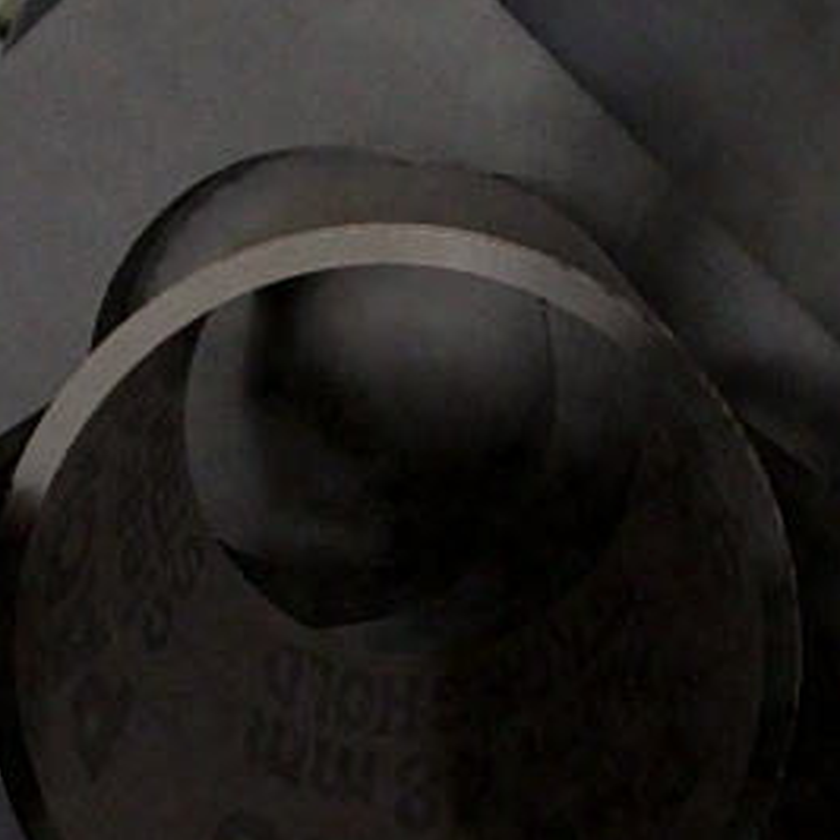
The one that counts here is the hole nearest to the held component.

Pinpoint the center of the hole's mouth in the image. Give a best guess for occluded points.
[320, 382]
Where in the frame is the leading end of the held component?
[412, 418]
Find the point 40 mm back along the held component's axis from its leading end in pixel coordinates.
[394, 586]
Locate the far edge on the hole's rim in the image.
[252, 617]
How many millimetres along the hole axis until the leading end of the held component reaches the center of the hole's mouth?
10 mm
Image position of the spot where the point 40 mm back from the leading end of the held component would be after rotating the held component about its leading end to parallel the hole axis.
[392, 579]
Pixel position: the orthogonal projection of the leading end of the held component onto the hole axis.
[309, 406]
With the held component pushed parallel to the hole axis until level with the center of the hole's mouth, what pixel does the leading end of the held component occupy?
[415, 393]
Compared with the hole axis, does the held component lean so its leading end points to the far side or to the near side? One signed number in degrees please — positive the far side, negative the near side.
-1
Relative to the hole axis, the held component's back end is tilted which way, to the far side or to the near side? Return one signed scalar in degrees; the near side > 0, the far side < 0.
-1
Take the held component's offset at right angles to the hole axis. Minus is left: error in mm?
17 mm
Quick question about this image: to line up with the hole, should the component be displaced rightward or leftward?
It should be displaced leftward.
